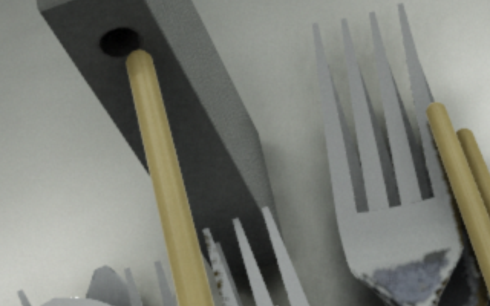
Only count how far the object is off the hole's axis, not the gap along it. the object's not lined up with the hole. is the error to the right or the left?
to the right
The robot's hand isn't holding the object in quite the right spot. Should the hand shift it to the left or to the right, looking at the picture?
It should shift it to the left.
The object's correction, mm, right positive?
-2 mm
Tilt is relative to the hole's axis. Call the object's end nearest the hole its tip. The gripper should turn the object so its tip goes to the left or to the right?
So the tip goes to the right.
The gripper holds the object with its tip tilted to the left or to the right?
The tip is tilted to the left.
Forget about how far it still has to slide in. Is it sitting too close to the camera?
No
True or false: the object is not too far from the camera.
False
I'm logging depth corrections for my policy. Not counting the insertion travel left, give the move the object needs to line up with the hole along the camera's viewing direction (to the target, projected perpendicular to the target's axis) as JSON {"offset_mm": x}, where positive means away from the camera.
{"offset_mm": -2}
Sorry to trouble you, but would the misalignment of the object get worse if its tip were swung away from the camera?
No
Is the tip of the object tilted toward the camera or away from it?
toward
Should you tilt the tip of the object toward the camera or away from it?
away
